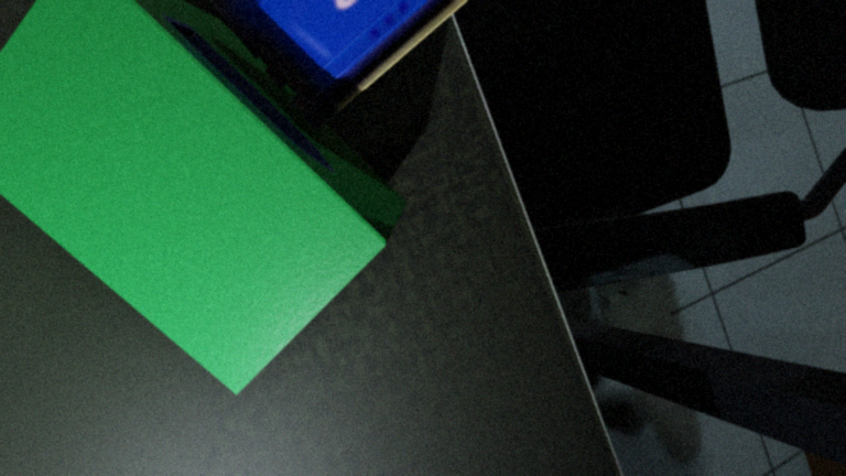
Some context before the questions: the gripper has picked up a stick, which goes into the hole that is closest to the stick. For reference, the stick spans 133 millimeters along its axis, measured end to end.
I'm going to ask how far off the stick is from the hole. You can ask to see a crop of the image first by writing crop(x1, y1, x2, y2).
crop(110, 0, 380, 270)
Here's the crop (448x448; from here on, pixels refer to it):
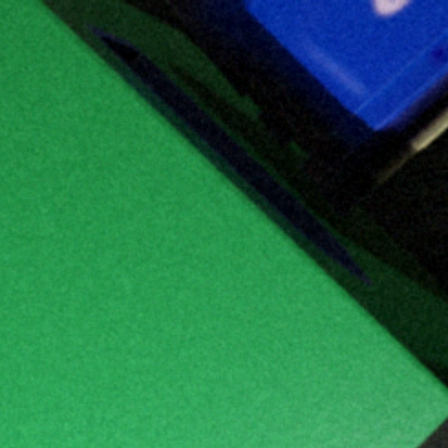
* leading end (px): (255, 112)
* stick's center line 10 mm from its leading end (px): (314, 58)
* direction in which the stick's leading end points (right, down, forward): [-0.78, 0.61, 0.15]
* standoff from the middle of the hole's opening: 4 mm
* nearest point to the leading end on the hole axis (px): (263, 138)
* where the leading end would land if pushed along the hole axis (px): (235, 135)
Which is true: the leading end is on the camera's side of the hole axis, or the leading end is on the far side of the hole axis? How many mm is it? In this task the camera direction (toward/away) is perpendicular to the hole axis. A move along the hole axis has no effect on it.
far side, 10 mm
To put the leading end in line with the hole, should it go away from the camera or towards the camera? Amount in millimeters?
towards, 10 mm
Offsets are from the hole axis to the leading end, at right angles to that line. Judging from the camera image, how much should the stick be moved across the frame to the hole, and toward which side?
2 mm toward the right
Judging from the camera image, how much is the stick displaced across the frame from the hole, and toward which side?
2 mm toward the left
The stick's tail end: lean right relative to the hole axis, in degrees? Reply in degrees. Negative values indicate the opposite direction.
+6.7
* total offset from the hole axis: 10 mm
